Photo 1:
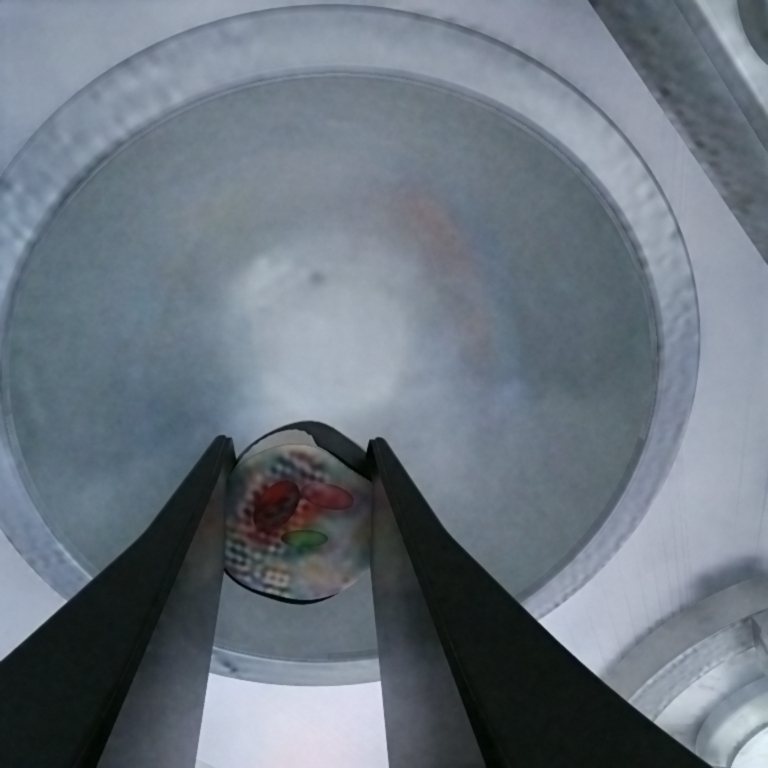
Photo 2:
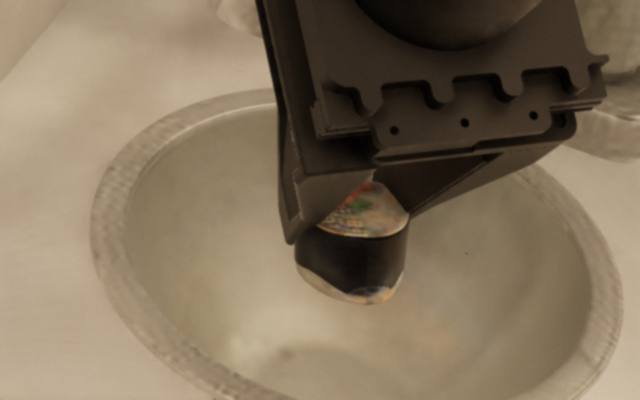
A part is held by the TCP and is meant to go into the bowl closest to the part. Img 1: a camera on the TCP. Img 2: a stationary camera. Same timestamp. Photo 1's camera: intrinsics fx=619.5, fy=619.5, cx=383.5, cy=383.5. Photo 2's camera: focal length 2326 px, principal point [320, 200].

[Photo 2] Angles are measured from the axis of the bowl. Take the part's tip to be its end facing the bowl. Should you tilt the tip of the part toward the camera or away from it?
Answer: away

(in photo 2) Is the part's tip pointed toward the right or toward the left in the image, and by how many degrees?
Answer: Toward the right, 3.5°

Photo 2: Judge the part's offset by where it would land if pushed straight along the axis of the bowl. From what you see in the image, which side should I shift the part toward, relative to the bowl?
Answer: The right

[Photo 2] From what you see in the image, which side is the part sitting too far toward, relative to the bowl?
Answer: The left

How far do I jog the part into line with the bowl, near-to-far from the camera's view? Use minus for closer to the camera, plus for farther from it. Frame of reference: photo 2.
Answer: +15.8 mm
